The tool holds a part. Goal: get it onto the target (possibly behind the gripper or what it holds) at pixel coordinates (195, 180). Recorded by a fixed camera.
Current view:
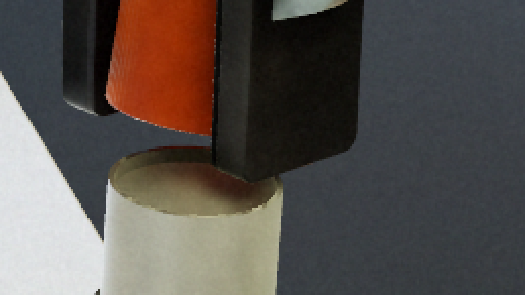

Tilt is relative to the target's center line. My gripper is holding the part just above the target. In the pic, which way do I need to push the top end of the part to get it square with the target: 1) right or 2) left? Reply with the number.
2
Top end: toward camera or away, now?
away
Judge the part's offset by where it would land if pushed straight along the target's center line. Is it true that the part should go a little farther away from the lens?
No
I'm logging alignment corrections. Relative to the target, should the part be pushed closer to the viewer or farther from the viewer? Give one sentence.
It should be pushed closer to the viewer.
